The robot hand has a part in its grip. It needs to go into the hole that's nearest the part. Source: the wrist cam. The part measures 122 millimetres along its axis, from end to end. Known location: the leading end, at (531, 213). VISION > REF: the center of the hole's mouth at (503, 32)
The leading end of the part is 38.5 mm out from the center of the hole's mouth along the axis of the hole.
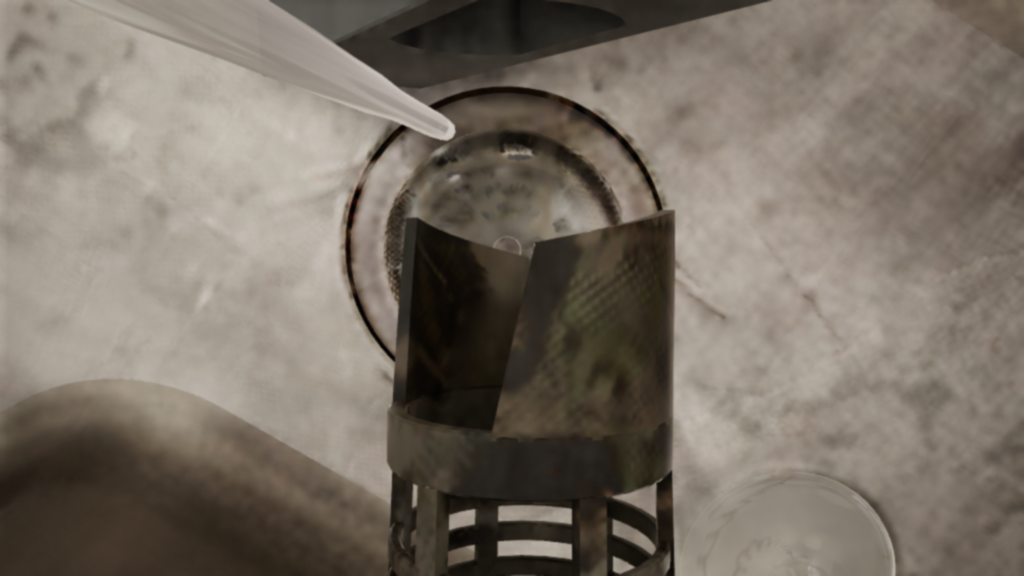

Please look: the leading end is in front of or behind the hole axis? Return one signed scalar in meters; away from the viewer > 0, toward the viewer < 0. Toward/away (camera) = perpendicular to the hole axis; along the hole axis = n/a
-0.0286
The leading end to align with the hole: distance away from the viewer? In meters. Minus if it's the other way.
0.0286
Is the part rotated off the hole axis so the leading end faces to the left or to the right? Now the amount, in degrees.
1° right
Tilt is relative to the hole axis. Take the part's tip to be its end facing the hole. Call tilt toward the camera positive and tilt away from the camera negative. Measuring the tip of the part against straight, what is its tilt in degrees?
-9°
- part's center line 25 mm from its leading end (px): (530, 347)
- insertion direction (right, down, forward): [-0.02, -0.99, -0.16]
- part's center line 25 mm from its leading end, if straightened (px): (532, 344)
